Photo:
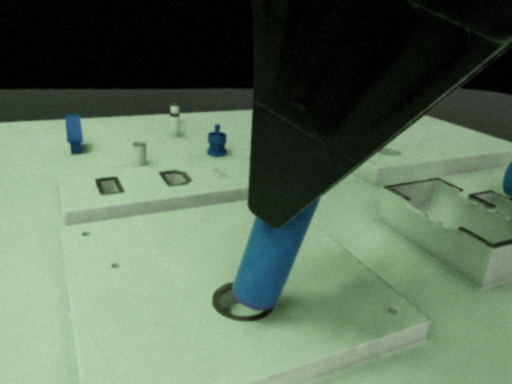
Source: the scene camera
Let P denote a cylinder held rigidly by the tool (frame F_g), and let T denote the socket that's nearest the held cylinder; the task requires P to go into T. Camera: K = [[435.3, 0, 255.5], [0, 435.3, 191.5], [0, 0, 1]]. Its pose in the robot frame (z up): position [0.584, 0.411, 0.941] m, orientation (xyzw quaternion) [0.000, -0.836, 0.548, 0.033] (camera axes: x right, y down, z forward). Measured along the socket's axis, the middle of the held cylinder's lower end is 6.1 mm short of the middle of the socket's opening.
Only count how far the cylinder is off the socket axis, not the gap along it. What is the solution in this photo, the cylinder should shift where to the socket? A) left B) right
A

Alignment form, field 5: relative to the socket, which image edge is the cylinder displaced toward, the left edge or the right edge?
Right edge

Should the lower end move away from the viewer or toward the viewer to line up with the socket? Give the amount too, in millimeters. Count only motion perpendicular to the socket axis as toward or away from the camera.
away, 4.1 mm

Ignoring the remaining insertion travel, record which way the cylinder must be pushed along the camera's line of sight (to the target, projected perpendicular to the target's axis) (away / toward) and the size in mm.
Away, 4.1 mm

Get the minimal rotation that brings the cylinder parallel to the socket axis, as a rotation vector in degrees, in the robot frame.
[6, 12, 0]

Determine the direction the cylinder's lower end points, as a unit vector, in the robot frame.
[0.21, -0.11, -0.97]

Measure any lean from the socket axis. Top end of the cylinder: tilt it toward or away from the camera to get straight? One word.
away

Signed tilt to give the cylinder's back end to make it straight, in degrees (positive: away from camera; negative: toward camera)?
+6°

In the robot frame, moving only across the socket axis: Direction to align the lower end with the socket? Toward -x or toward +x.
+x

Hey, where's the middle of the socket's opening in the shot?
(244, 300)

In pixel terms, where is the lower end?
(255, 293)

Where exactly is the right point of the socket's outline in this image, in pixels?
(268, 301)

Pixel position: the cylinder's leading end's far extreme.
(256, 278)

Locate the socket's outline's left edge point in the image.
(219, 298)

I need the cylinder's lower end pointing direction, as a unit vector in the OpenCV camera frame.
[-0.27, 0.84, 0.47]

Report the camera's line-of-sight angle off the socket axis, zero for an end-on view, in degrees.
53 degrees

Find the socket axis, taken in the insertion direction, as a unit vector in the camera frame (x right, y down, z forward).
[-0.06, 0.92, 0.40]

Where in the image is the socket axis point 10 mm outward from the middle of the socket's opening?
(245, 276)

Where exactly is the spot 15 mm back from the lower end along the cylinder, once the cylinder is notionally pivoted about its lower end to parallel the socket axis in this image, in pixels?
(257, 255)

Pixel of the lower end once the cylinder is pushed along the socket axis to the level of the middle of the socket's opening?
(254, 308)
